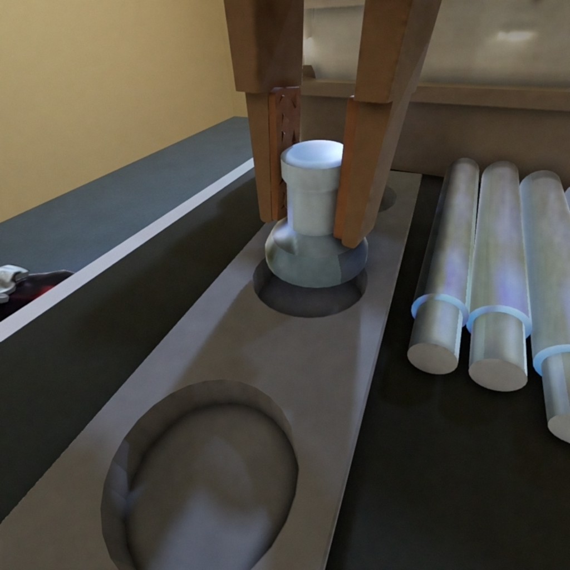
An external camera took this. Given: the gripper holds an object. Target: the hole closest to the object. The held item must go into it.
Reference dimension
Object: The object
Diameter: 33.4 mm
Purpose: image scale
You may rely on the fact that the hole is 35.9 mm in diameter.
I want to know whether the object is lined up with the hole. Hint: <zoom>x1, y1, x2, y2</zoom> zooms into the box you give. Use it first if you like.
<zoom>150, 100, 410, 360</zoom>
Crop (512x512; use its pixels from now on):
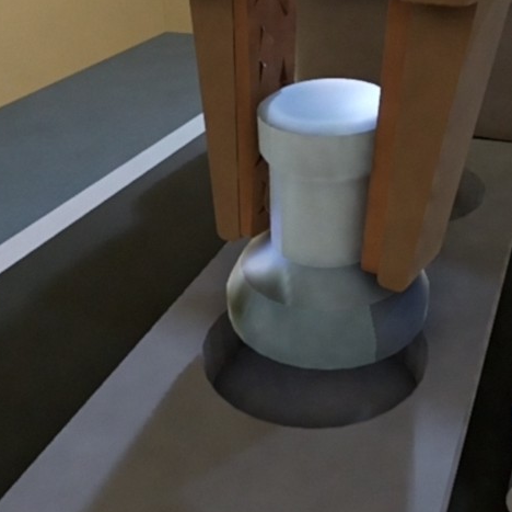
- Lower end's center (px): [326, 302]
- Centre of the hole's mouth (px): [313, 345]
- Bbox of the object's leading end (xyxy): [229, 249, 426, 369]
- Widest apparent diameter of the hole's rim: 227 px
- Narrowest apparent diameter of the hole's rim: 146 px
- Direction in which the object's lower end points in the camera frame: [0.06, 0.73, 0.68]
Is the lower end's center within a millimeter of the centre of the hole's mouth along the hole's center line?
Yes
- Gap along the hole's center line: 1 mm
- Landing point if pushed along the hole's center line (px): [326, 306]
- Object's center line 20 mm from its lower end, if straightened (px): [327, 193]
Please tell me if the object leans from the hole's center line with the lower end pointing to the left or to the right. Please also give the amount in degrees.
0°
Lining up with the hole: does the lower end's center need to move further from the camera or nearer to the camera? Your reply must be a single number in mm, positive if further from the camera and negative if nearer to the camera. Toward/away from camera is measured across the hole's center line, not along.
-10
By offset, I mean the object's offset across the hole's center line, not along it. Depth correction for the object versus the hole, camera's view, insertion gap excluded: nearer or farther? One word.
nearer
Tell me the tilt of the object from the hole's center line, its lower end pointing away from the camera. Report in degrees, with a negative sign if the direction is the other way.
1
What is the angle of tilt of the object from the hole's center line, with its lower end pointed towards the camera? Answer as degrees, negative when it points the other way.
-1
